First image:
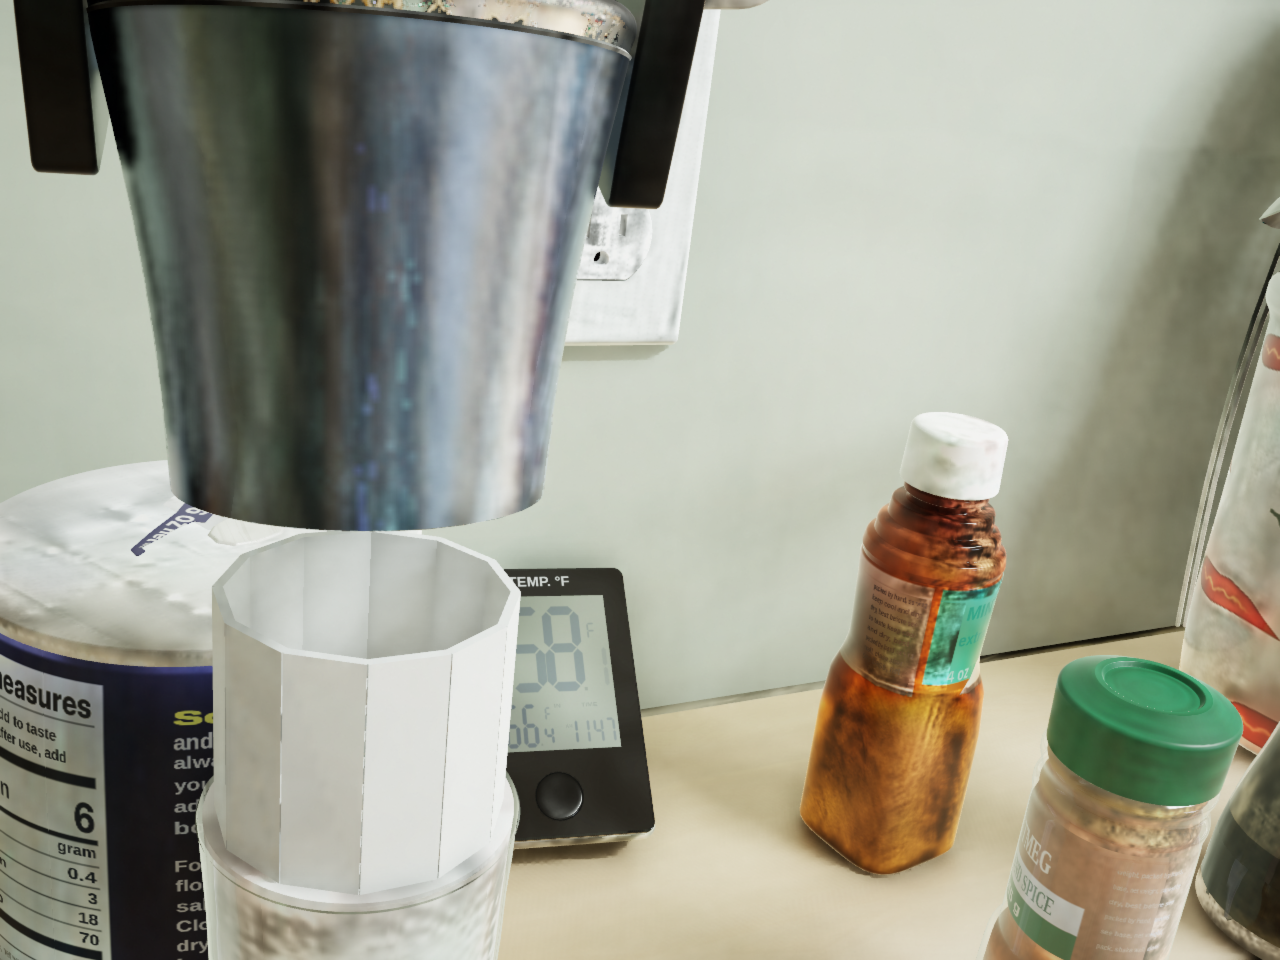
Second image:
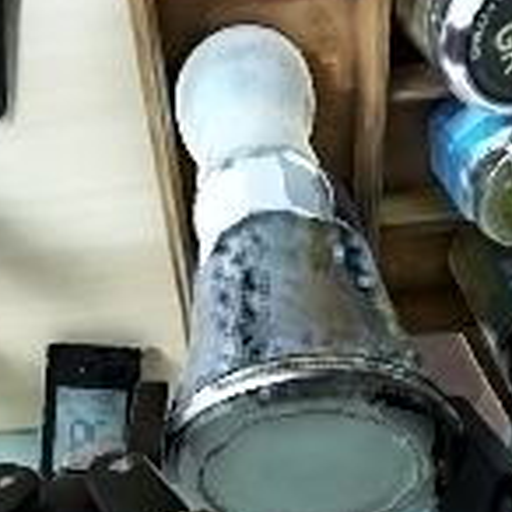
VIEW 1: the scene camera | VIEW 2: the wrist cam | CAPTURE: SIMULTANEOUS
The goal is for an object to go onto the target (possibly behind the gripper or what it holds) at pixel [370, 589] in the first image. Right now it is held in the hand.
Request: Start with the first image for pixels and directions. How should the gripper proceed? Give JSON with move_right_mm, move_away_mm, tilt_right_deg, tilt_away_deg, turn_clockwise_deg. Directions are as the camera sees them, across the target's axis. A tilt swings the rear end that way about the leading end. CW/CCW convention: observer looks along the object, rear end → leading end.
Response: {"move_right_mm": 1.5, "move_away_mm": 4.6, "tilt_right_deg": 1, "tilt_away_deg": -9, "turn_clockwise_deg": 0}
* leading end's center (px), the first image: x=362, y=484
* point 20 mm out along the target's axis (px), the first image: x=375, y=454
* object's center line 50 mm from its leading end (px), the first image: x=368, y=86
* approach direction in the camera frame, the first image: [-0.11, 0.93, 0.36]
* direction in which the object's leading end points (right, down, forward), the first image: [-0.06, 0.97, 0.22]
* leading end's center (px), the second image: x=285, y=289
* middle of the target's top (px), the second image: x=271, y=270
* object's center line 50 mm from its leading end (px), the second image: x=302, y=435
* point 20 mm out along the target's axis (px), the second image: x=277, y=307
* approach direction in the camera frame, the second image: [0.03, -0.65, 0.76]
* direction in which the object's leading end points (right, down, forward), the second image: [0.04, -0.76, 0.65]
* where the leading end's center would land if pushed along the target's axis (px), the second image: x=280, y=257
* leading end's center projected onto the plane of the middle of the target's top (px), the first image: x=358, y=604
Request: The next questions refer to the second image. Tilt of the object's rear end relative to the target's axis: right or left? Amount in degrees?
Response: left, 2°
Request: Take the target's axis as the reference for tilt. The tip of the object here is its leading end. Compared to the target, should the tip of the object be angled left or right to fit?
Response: Left.
